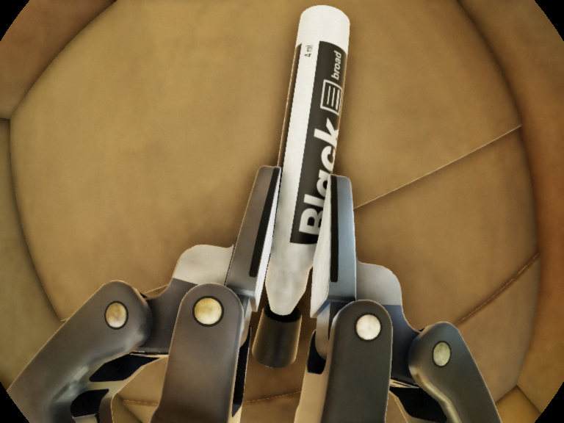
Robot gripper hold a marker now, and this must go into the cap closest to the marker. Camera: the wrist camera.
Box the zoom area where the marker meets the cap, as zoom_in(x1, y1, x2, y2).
zoom_in(240, 140, 450, 350)
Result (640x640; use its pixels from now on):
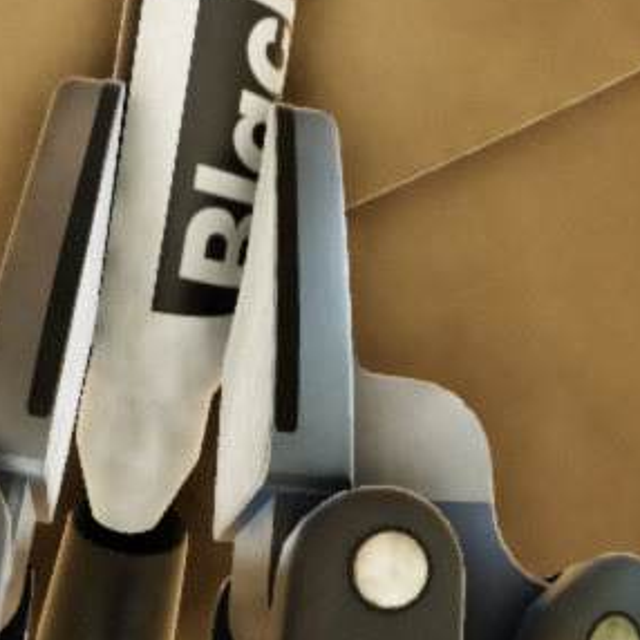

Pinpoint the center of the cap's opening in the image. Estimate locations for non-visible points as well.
x=129, y=523

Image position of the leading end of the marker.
x=125, y=514

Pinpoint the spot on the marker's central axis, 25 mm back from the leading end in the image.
x=158, y=322

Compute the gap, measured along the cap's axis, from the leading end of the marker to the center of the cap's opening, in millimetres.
2.9

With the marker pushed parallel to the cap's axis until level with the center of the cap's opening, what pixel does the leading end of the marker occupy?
x=121, y=533

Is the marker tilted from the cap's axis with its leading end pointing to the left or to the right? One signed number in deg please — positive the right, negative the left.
1

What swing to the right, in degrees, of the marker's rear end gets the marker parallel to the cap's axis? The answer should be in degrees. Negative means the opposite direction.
1

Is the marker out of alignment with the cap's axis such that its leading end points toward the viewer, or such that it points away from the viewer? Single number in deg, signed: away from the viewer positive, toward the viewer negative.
1

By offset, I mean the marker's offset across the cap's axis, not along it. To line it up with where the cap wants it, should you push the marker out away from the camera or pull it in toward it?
Push out

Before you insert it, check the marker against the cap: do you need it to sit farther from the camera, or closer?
Farther
